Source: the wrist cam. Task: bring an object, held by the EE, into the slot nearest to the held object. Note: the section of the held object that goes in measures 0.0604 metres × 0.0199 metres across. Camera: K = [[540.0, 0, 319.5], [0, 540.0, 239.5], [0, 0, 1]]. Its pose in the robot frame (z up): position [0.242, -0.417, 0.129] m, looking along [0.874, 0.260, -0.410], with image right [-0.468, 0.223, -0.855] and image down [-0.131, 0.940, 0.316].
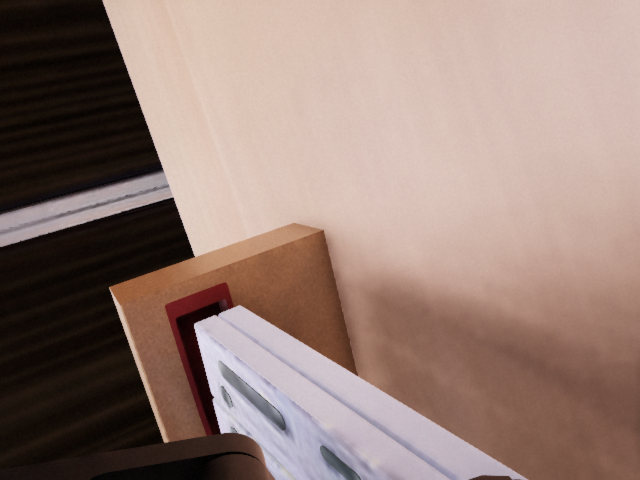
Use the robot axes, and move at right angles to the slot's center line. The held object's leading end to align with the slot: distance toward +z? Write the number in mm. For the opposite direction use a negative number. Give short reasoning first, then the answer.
Move to the right ≈ 0.1 mm, along [0.00, 0.25, -0.97]
Move toward the bottom of the picture ≈ 3.1 mm, along [0.00, 0.97, 0.25]
z: 0.1 × -0.97 + 3.1 × 0.25 = 0.7 mm
Final answer: 0.7
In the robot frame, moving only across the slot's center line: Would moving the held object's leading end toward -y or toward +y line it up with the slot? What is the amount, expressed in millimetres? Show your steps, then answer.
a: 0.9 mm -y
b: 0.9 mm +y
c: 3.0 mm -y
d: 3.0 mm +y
Move to the right ≈ 0.1 mm, along [0.00, 0.25, -0.97]
Move toward the bottom of the picture ≈ 3.1 mm, along [0.00, 0.97, 0.25]
y: 0.1 × 0.25 + 3.1 × 0.97 = 3.0 mm
Final answer: d
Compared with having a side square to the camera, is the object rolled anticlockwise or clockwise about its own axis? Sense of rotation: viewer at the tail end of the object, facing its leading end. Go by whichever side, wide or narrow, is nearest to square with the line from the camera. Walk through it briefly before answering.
Across its leading end, its midline runs from (209, 393) to (254, 371)
Square to the camera, that would run from (215, 402) to (249, 362)
So it's rolled about 29° clockwise
Final answer: clockwise
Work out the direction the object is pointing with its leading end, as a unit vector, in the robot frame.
[0.99, -0.08, 0.10]
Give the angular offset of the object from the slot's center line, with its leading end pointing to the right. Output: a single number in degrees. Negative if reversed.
-7
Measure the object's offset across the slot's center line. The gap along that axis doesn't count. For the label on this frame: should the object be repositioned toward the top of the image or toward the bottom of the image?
Bottom
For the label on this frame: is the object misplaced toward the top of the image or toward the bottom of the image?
Top
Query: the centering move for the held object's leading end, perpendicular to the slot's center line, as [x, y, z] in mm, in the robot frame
[0.0, 3.0, 0.7]
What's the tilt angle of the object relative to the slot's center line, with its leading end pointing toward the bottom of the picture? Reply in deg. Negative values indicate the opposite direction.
-3
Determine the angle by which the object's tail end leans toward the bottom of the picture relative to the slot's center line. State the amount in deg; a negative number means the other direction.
3
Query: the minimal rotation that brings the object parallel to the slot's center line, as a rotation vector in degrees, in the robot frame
[0, 6, 4]
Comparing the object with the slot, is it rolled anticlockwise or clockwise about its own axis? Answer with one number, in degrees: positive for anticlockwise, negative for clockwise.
-2
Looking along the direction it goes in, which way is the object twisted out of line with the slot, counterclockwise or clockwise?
It's twisted 2° clockwise out of line.
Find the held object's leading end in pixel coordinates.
(232, 382)
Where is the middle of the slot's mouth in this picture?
(221, 376)
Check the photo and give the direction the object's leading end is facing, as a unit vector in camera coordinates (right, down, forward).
[-0.56, -0.17, 0.81]
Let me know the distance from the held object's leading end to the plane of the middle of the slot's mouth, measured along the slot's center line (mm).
14.9 mm
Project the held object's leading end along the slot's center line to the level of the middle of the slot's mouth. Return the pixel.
(221, 369)
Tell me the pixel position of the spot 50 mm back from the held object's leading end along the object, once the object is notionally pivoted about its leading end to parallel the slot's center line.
(285, 440)
